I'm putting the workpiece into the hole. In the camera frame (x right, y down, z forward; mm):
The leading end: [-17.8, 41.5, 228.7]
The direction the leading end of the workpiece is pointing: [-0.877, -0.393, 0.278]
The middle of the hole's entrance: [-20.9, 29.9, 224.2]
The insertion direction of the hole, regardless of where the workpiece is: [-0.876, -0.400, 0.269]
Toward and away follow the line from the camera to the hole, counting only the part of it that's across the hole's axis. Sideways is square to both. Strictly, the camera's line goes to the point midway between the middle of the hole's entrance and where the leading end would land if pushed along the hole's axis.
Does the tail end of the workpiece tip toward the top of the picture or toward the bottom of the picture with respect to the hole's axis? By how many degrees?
0°
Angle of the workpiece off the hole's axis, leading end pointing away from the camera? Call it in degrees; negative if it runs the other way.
+1
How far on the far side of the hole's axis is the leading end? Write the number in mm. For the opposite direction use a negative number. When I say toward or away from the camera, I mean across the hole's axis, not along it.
+8.0
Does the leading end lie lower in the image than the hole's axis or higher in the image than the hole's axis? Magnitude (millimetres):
8.0 mm lower
